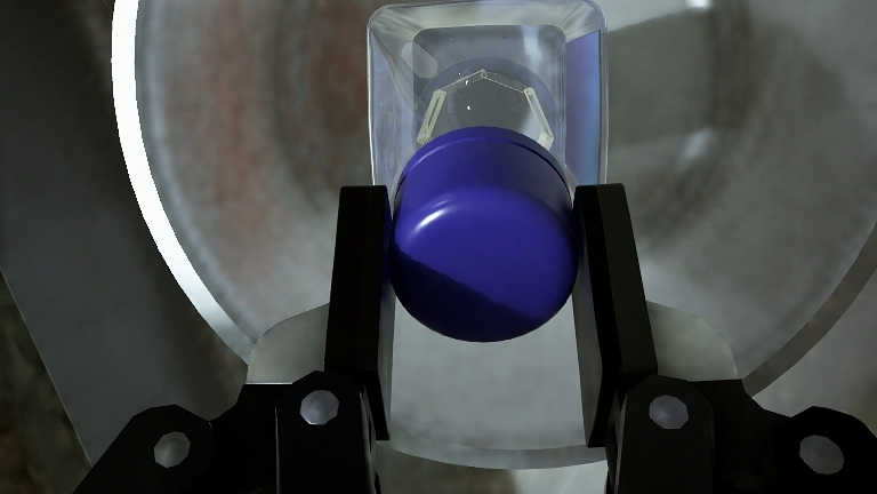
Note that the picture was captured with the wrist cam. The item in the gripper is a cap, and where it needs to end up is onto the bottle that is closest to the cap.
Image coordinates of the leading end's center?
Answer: (482, 205)

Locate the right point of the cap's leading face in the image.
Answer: (570, 205)

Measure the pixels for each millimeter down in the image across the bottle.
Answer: 5.3

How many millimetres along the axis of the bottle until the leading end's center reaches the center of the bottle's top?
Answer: Can't tell exactly when looking along the axis: about 0 to 16 mm. A look from the side would help.

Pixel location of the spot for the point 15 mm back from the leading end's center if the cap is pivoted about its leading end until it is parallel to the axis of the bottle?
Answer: (481, 219)

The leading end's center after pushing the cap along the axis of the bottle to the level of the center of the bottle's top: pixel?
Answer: (483, 196)

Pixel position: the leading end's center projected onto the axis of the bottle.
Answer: (483, 144)

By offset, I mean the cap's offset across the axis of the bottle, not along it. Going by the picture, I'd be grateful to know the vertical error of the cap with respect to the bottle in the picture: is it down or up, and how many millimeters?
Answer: Down, 10.9 mm

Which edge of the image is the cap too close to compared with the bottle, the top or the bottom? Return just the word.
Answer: bottom

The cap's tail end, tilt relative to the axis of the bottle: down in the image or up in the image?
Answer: Down

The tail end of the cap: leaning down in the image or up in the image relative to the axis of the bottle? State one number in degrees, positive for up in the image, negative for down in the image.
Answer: -23

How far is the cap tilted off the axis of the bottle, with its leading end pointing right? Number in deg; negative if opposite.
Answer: -1
